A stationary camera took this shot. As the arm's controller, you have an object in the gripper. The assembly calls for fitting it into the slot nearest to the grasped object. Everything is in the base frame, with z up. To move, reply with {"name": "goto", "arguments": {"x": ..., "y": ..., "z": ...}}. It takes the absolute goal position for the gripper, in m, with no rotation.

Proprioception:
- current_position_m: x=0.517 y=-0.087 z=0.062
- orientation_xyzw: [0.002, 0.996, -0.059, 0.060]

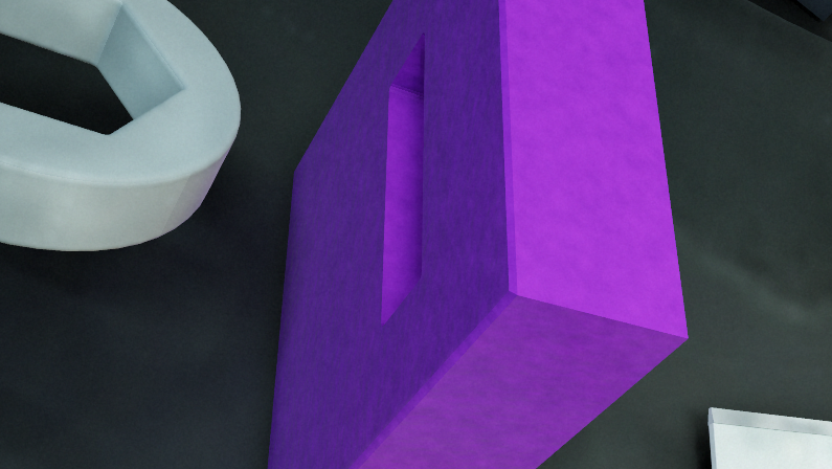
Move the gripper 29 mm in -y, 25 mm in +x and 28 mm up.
{"name": "goto", "arguments": {"x": 0.542, "y": -0.116, "z": 0.090}}
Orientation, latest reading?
[0.002, 0.996, -0.059, 0.060]
